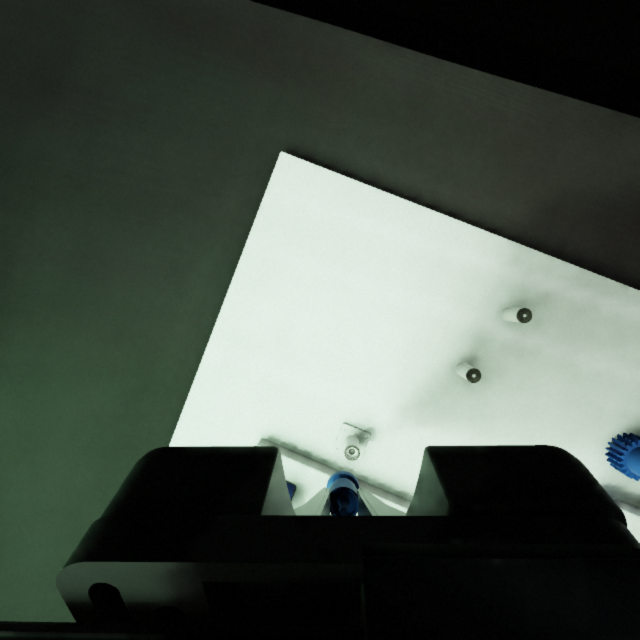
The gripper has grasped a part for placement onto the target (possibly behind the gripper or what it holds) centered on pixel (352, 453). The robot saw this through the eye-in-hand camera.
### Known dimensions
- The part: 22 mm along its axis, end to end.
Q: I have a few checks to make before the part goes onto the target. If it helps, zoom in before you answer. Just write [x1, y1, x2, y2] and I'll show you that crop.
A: [290, 410, 410, 530]
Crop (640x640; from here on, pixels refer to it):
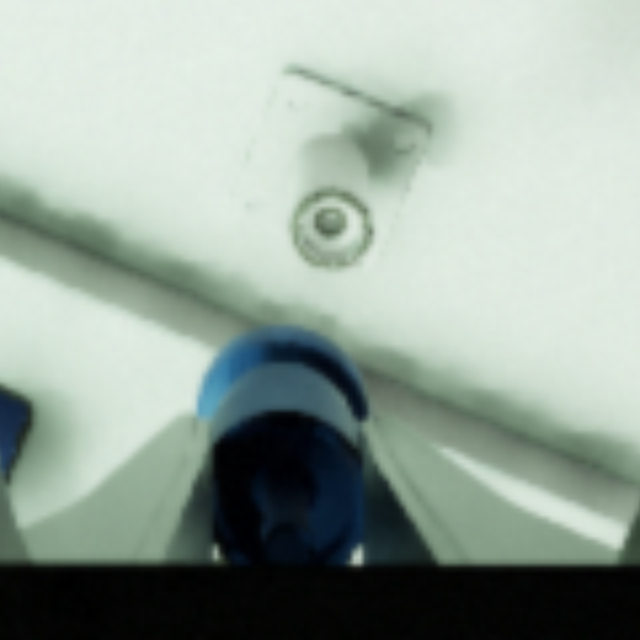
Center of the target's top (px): (331, 231)
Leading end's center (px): (283, 407)
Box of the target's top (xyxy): [289, 190, 373, 271]
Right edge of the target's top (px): (373, 231)
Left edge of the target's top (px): (289, 230)
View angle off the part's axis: 25°
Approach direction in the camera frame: [0.07, -0.06, 1.00]
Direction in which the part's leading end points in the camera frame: [0.05, 0.00, 1.00]
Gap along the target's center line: 33.3 mm
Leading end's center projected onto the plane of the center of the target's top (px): (285, 234)

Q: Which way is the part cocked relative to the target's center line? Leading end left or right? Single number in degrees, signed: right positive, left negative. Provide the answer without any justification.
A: -1

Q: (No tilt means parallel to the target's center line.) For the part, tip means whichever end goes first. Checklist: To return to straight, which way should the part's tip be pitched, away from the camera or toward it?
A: The tip should be pitched 4° toward the camera.
